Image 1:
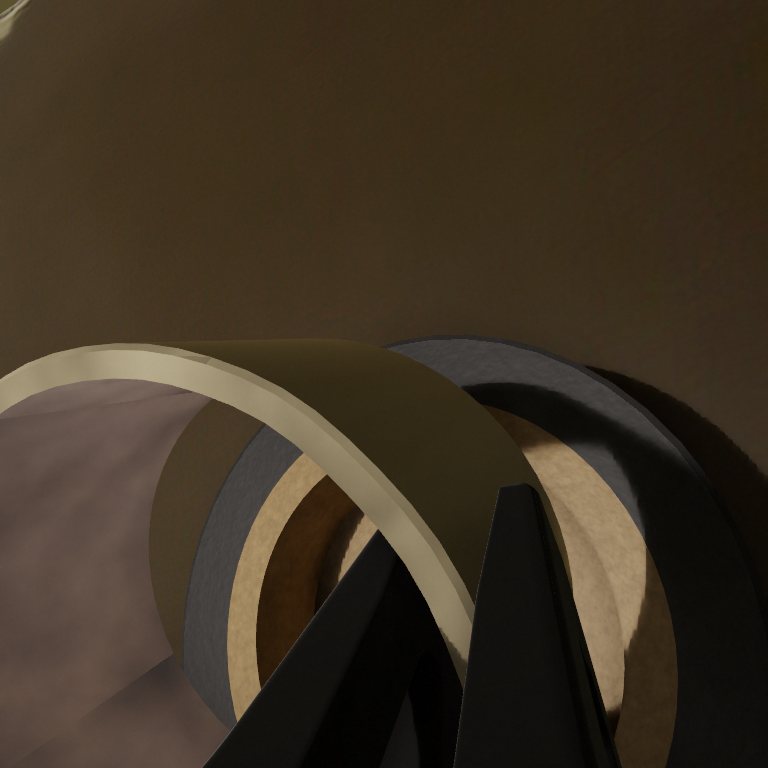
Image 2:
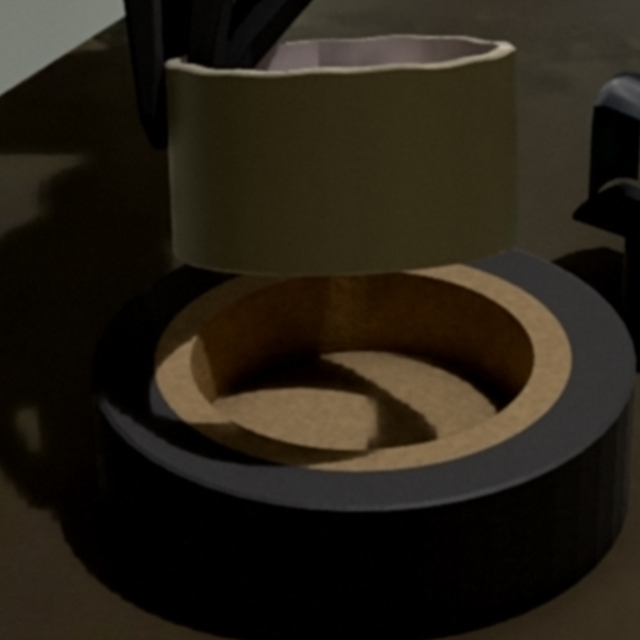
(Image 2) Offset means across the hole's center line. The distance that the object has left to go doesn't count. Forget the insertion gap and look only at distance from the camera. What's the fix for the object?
Move it away from the camera.
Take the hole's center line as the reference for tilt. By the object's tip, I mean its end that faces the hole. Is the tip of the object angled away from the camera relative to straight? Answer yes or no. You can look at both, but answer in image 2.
no
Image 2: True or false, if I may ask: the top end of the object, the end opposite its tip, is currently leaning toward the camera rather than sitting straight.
False
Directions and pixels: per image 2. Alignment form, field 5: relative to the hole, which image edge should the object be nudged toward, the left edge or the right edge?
Right edge
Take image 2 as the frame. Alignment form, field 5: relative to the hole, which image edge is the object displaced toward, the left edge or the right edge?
Left edge
